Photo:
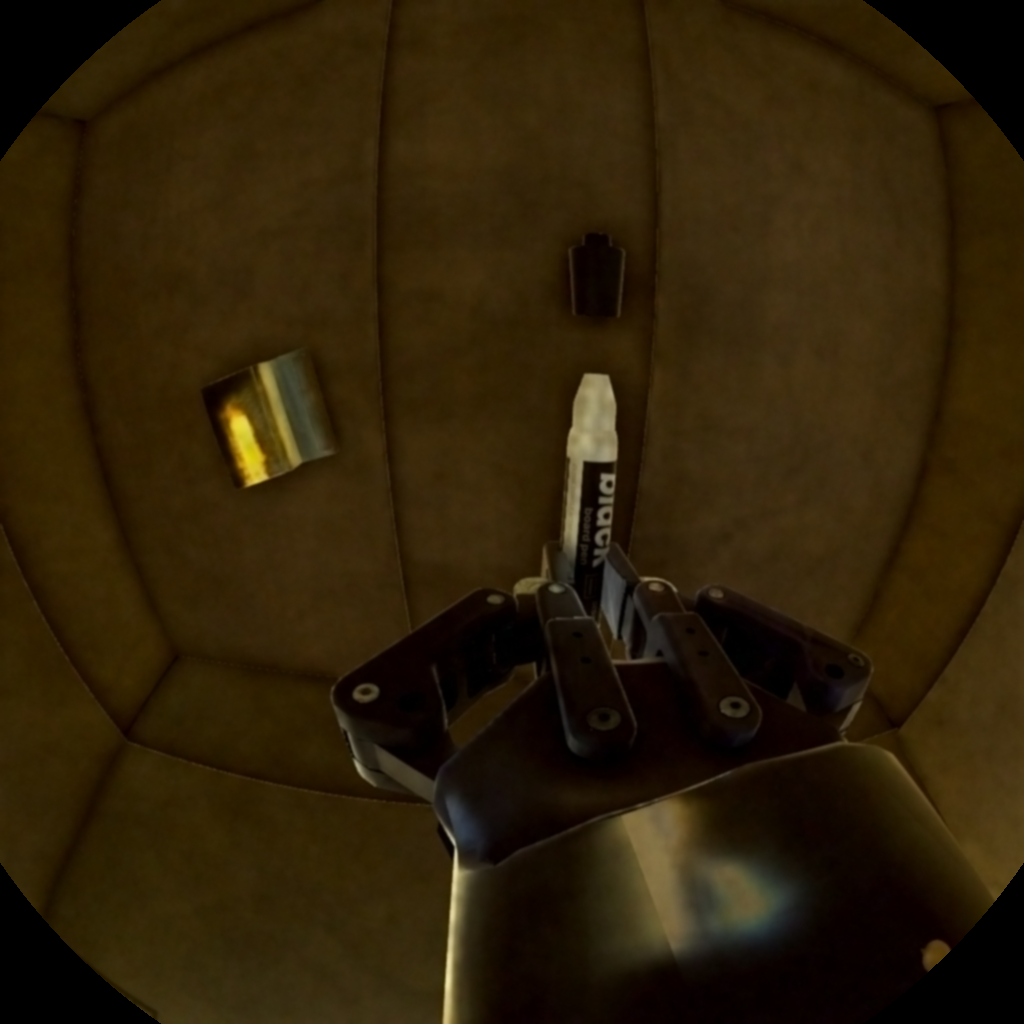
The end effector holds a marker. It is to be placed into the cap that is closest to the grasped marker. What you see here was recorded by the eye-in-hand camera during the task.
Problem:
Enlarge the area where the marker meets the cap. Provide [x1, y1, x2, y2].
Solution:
[460, 250, 700, 490]
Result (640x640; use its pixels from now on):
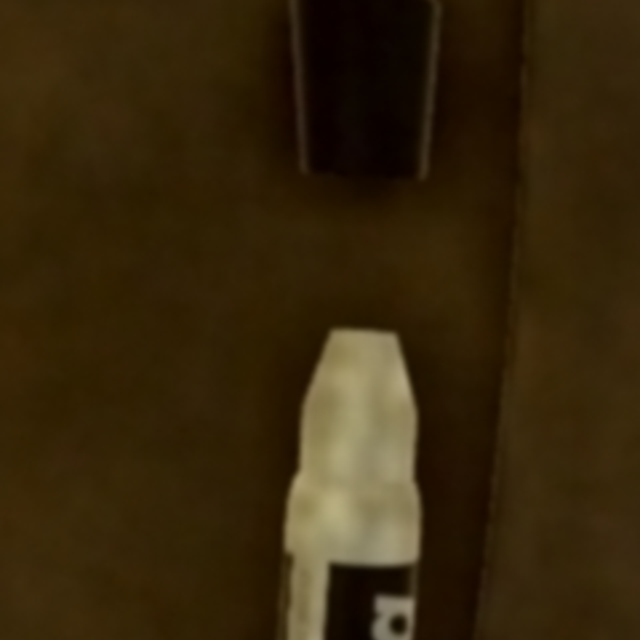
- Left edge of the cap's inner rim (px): (304, 171)
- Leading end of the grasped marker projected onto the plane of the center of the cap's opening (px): (368, 174)
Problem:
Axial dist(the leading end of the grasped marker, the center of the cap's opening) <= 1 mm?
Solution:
No
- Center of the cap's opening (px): (363, 173)
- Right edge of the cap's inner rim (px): (422, 177)
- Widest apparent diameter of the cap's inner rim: 117 px
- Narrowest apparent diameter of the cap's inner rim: 1 px
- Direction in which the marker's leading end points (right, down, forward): [0.03, -0.96, -0.29]
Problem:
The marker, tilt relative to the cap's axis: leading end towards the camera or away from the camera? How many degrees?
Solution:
Away, 9.6°
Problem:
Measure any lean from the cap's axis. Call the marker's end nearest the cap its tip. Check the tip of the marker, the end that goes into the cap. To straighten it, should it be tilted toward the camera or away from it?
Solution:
Toward the camera
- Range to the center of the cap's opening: 14.8 cm
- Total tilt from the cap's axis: 9.6°
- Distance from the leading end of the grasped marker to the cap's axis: 2.1 mm
